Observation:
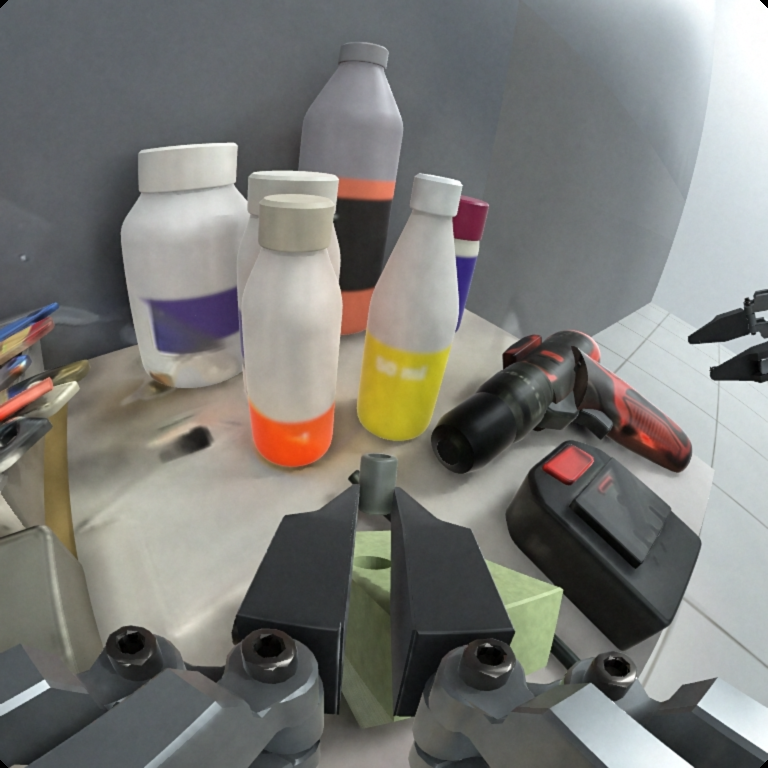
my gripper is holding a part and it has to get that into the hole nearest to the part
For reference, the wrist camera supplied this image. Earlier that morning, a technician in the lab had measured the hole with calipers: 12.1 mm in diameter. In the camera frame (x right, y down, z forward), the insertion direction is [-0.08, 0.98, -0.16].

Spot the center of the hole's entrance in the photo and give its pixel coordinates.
(371, 562)
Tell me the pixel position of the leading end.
(374, 509)
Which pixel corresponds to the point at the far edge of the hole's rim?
(371, 556)
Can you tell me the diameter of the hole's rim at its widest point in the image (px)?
43 px
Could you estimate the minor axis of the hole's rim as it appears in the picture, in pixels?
13 px
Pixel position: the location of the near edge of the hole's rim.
(370, 569)
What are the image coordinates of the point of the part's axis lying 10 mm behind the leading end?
(378, 473)
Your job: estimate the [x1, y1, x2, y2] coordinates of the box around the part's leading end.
[356, 504, 393, 516]
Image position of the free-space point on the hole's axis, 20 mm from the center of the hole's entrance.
(376, 494)
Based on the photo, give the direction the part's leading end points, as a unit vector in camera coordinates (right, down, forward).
[-0.09, 1.00, -0.01]
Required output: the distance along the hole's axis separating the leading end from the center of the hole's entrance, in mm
16.5 mm
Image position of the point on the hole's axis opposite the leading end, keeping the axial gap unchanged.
(375, 506)
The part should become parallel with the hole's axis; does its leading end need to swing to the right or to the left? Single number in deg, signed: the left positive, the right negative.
-0.8
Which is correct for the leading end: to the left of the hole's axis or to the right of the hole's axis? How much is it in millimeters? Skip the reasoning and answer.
Left, 0.2 mm
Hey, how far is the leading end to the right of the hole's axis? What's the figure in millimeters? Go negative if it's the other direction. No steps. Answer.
-0.2
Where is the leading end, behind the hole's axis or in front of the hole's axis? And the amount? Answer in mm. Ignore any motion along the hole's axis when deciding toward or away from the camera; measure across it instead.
In front, 5.0 mm
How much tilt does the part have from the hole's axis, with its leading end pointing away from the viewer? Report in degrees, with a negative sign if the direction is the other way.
+8.6
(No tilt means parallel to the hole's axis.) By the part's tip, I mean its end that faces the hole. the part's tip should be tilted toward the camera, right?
yes
